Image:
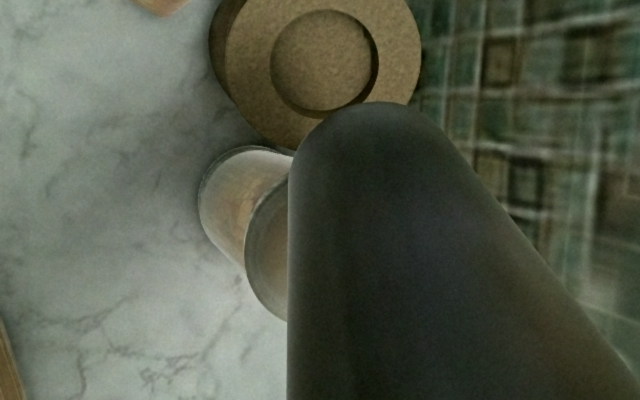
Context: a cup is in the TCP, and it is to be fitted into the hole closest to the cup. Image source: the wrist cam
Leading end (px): (372, 181)
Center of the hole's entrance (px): (324, 67)
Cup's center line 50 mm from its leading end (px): (397, 255)
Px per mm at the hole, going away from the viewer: 1.4
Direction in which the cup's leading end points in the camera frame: [-0.10, -0.53, 0.84]
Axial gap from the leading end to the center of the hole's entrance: 173.3 mm
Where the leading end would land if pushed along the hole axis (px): (323, 44)
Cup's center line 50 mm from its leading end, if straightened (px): (399, 257)
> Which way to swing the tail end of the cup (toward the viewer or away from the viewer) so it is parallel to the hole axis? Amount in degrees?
Away, 1°
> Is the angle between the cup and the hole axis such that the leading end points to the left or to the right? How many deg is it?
0°
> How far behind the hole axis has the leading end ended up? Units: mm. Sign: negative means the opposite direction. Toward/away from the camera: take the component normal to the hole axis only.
-15.0
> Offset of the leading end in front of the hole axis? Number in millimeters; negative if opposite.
+15.0
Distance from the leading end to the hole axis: 15.5 mm
